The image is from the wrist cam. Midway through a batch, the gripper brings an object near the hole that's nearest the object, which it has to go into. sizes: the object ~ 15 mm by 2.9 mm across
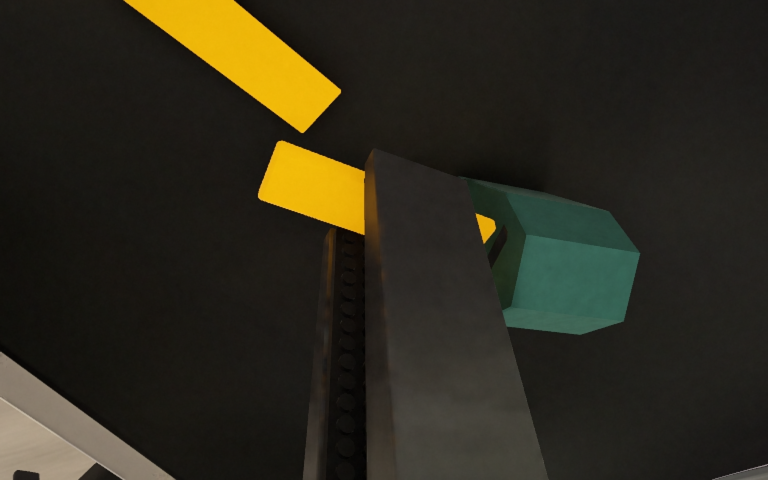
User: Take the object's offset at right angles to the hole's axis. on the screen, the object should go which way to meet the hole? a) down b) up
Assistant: a
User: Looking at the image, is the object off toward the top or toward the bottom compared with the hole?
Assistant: It's off toward the top of the image.
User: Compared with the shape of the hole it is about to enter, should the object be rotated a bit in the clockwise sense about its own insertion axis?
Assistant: No
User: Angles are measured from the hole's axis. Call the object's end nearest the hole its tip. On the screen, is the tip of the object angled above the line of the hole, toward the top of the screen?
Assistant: No
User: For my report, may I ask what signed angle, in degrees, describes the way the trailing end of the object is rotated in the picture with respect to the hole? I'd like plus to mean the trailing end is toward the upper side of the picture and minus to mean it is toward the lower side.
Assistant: +10°
